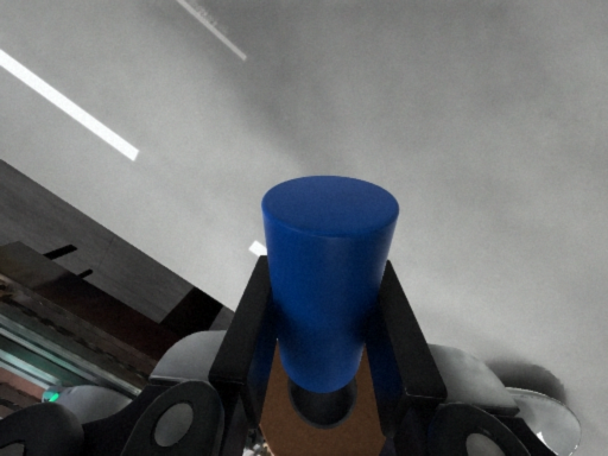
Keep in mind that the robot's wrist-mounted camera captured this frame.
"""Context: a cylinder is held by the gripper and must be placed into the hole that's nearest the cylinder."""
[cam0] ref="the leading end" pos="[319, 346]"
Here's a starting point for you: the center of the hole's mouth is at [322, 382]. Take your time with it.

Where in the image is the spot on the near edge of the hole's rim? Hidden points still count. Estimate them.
[317, 424]
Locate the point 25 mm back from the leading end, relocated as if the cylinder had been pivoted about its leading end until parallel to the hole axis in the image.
[323, 306]
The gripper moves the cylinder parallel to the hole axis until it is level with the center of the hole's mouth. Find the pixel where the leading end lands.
[315, 385]
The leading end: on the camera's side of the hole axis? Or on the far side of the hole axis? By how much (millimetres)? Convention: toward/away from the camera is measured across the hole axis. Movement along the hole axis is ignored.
2 mm to the camera's side
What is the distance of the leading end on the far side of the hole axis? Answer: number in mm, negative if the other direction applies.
-2
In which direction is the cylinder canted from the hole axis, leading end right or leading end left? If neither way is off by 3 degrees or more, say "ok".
ok
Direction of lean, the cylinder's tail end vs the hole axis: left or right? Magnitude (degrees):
1 degree left
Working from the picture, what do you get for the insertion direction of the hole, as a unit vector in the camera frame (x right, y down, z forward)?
[-0.01, 0.81, 0.58]
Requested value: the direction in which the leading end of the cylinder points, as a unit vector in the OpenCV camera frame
[0.01, 0.84, 0.53]
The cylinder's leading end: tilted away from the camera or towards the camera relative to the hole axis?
towards
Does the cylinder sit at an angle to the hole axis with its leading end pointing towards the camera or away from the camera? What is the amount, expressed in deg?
3 degrees towards
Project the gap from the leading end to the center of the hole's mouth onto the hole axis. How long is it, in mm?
38 mm
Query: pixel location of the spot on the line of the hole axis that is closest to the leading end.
[327, 343]
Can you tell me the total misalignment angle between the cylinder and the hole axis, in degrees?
3
